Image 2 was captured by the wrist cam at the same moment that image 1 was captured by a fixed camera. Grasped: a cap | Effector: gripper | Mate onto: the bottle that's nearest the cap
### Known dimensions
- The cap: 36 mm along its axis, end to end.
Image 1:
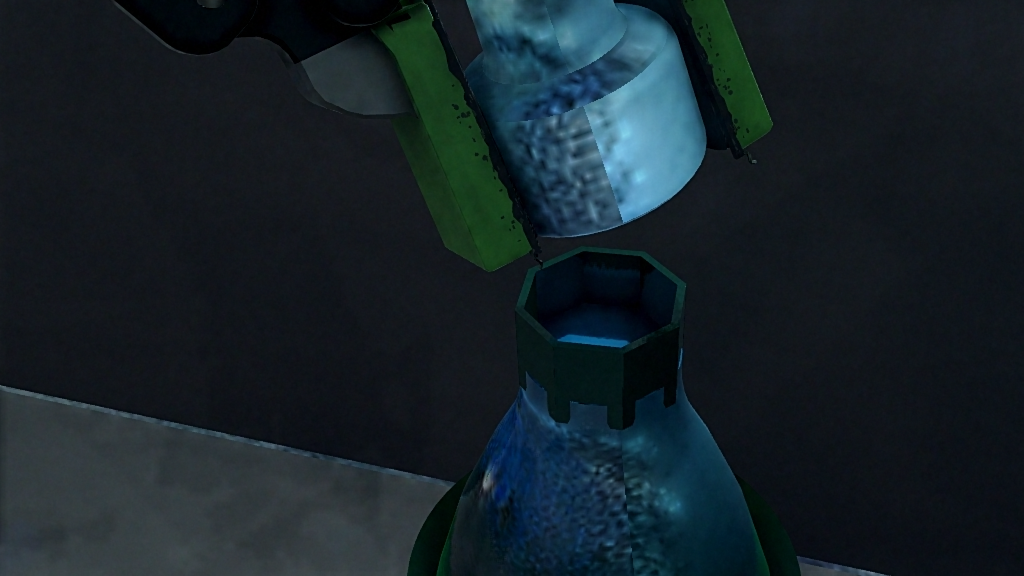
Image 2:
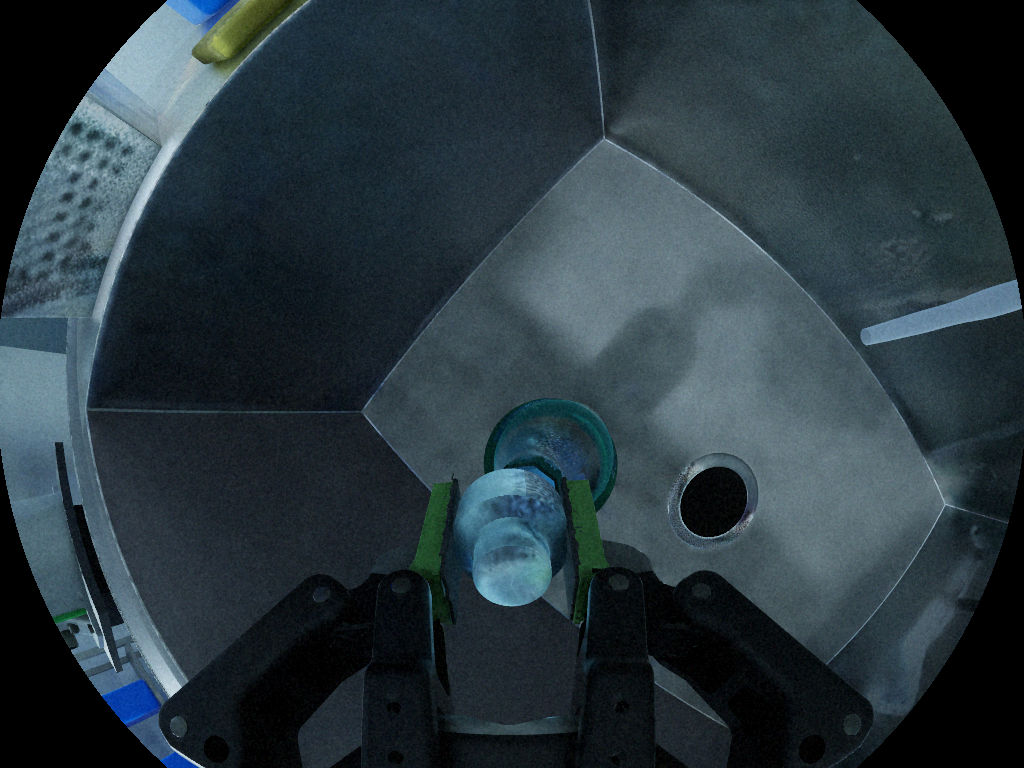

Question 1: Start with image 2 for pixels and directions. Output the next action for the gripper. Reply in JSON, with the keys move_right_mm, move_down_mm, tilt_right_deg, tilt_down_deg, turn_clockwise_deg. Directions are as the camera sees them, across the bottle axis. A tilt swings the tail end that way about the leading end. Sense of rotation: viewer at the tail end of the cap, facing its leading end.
{"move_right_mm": -0.2, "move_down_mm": -0.5, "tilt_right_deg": -14, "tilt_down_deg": -8, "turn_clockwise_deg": 0}
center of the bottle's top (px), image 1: (601,296)
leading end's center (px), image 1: (598,172)
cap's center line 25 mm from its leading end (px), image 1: (549,30)
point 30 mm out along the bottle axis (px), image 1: (600,143)
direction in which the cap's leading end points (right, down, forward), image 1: [0.32, 0.76, 0.57]
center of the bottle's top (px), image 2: (525,496)
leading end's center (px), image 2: (510,516)
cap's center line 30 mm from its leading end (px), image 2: (512,566)
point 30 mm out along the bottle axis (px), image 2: (506,520)
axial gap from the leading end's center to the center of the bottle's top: 25 mm
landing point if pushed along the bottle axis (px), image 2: (525,498)
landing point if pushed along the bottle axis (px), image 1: (598,295)
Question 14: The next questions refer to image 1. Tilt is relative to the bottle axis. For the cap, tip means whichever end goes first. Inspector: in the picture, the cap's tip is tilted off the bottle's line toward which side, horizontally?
Right
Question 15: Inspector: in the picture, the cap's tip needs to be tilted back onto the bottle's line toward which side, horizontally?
Left
